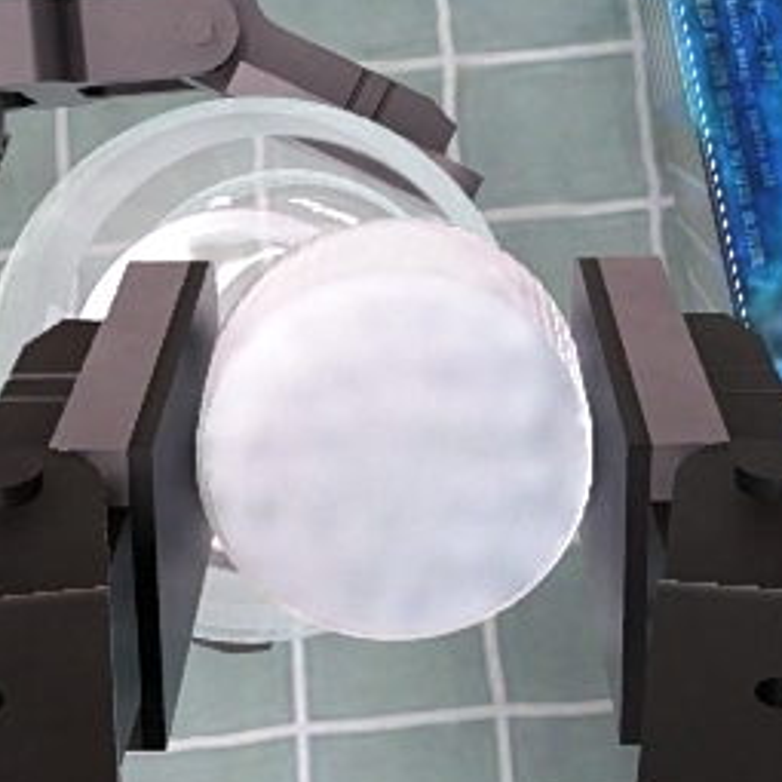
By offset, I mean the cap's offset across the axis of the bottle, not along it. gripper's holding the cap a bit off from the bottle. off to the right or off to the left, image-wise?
to the right

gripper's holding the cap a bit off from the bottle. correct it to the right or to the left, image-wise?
to the left

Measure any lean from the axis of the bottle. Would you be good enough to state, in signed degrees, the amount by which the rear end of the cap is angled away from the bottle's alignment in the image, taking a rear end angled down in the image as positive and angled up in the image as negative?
+20.3°

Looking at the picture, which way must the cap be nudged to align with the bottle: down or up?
Up

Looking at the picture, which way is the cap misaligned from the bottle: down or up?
Down

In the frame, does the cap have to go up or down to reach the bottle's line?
It has to go up in the frame.
